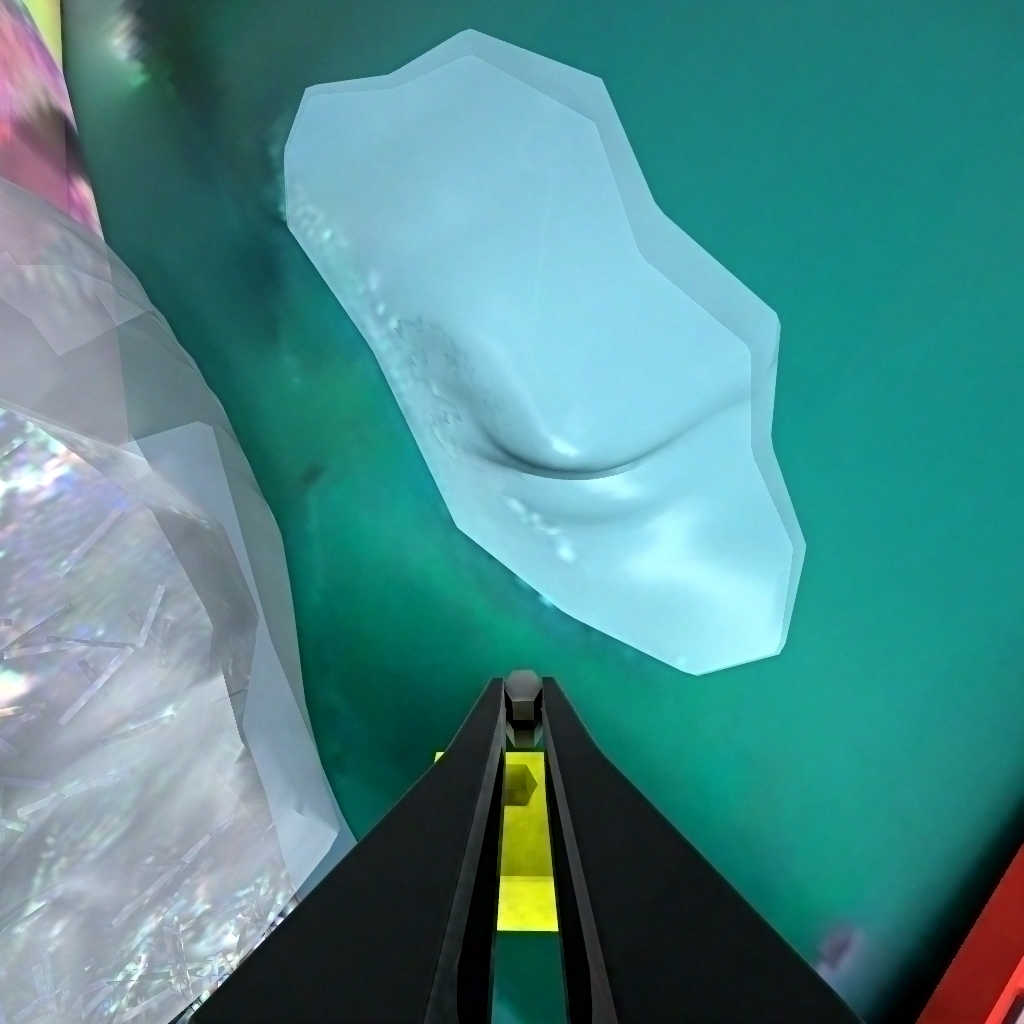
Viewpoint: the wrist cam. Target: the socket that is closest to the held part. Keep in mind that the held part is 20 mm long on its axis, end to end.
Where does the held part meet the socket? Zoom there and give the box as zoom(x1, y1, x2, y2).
zoom(410, 660, 610, 860)
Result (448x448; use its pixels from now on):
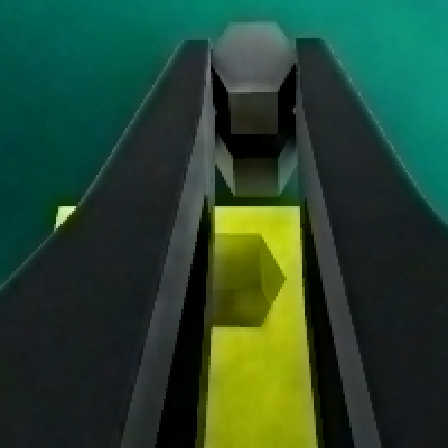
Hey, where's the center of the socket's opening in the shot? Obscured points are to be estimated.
(234, 278)
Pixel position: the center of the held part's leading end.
(256, 163)
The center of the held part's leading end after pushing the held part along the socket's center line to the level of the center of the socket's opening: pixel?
(259, 281)
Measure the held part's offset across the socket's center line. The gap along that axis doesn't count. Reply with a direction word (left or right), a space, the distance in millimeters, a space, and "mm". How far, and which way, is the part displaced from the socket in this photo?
right 3.1 mm
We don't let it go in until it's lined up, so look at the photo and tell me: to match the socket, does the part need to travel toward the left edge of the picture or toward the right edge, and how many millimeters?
Toward the left edge, 3.1 mm
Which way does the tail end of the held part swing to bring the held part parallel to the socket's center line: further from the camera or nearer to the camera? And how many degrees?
Further, 5 deg
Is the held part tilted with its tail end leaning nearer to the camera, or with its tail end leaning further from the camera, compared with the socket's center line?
Nearer
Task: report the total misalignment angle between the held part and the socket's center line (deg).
5 deg
